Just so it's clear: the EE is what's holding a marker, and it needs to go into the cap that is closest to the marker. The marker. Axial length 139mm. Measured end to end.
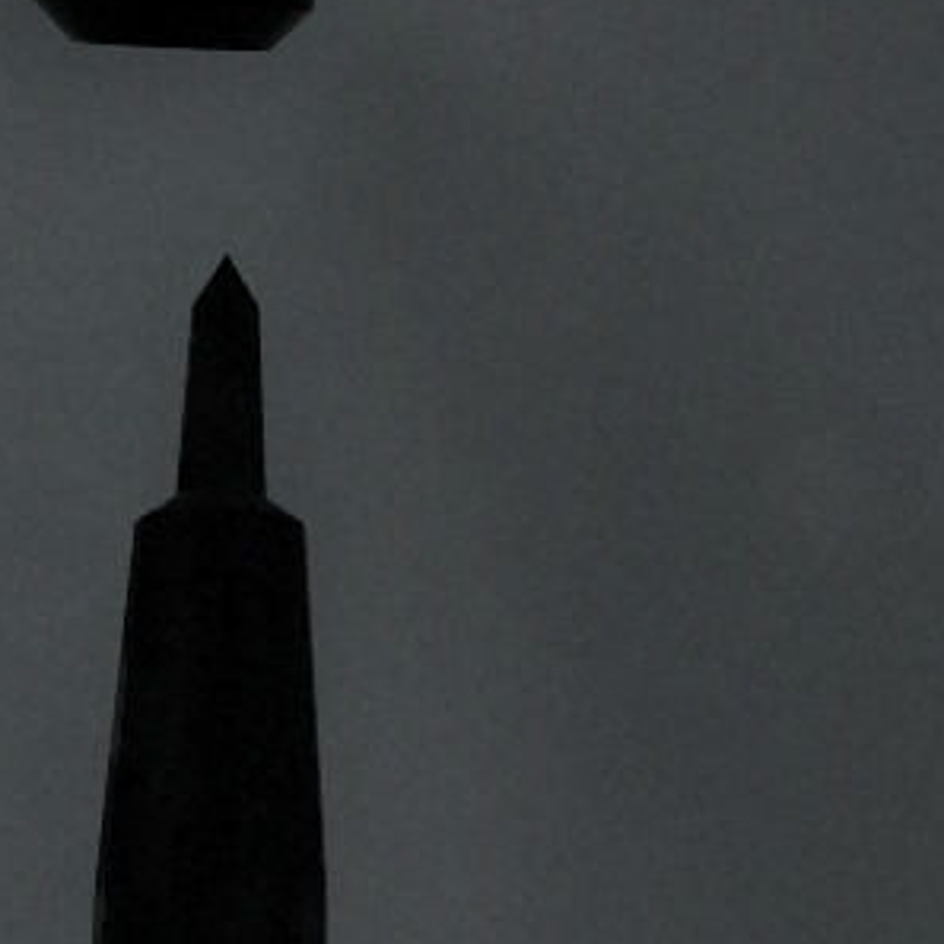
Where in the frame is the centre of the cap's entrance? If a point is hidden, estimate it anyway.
(170,45)
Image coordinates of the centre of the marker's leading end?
(227,253)
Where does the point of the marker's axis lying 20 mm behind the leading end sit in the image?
(213,811)
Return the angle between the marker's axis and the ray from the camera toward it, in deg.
72 degrees
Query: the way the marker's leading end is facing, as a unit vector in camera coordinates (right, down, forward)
[0.02, -0.98, 0.21]
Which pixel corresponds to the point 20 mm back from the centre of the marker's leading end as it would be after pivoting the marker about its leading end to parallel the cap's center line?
(204,790)
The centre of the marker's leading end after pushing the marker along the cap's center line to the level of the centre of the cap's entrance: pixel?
(235,49)
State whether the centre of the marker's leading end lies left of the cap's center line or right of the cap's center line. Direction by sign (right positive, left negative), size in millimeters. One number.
2.3
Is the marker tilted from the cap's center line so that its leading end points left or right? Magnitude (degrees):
left, 1 degree
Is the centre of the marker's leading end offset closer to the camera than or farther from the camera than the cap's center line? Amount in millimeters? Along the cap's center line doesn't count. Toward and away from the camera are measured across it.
Unclear from this view: somewhere between 14.0 mm closer and 7.0 mm farther. A closer look or another angle would help.
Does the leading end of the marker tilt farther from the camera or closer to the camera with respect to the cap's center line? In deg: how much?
farther, 24 degrees
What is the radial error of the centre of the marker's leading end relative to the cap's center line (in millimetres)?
3.0 mm
